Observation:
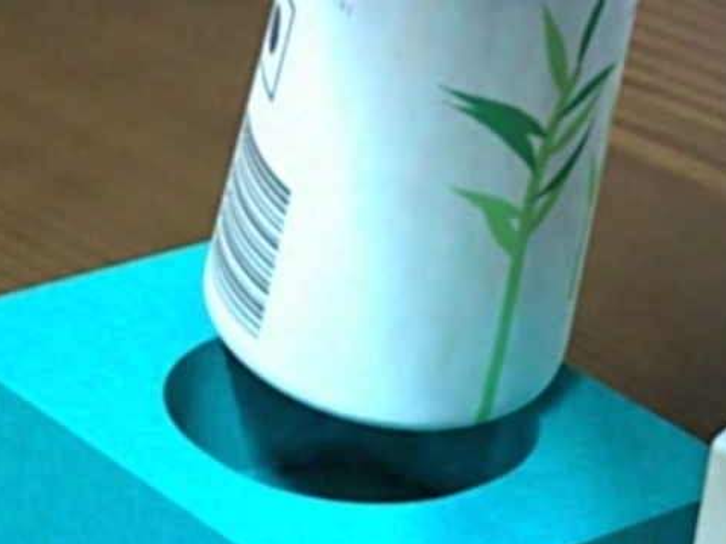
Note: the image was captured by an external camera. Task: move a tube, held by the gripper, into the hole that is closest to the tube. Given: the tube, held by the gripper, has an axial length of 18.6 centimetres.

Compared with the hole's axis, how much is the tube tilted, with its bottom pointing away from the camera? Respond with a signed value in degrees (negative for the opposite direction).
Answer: 10
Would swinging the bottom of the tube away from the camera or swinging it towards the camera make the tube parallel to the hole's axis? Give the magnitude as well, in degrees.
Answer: 10° towards
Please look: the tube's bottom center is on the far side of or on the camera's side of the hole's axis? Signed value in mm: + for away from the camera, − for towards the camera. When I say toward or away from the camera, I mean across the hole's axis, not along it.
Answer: 11.4
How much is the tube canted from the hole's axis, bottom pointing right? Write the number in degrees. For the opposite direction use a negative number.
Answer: -5
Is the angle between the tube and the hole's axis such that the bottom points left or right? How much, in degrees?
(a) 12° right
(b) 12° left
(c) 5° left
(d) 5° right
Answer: c
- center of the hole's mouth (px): (352, 405)
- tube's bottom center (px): (383, 319)
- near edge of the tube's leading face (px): (368, 429)
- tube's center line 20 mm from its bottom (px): (412, 196)
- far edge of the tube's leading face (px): (397, 218)
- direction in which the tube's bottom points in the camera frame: [-0.19, 0.74, 0.64]
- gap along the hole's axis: 7.5 mm
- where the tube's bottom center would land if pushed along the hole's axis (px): (377, 369)
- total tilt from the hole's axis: 11°
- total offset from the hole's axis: 11.7 mm
